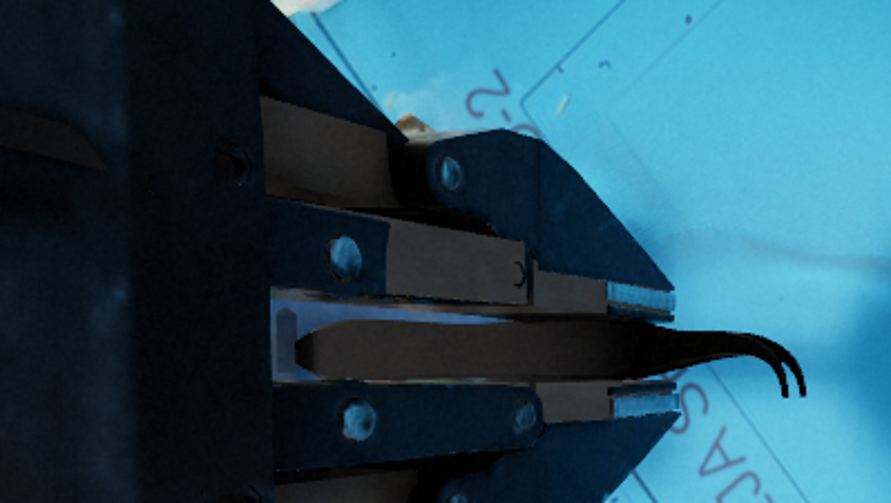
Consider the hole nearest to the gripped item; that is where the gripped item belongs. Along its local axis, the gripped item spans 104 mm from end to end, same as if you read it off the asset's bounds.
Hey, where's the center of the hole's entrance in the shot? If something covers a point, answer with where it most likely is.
[287, 343]

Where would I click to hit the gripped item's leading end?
[301, 352]

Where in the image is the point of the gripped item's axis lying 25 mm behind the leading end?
[405, 352]

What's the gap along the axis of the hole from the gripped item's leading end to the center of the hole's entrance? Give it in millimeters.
1 mm

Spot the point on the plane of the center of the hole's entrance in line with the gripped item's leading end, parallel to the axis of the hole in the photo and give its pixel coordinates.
[296, 352]

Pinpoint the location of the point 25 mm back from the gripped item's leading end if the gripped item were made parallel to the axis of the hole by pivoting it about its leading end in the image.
[413, 353]

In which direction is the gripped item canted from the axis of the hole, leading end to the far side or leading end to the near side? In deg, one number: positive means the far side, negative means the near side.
4

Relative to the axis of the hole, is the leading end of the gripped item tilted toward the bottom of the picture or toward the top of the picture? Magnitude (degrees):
0 degrees

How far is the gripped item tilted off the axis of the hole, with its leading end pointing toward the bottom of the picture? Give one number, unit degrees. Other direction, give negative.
0

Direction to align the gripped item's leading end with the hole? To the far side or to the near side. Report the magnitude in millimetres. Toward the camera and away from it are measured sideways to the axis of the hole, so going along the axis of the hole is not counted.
2 mm to the near side

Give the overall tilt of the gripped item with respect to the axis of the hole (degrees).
4
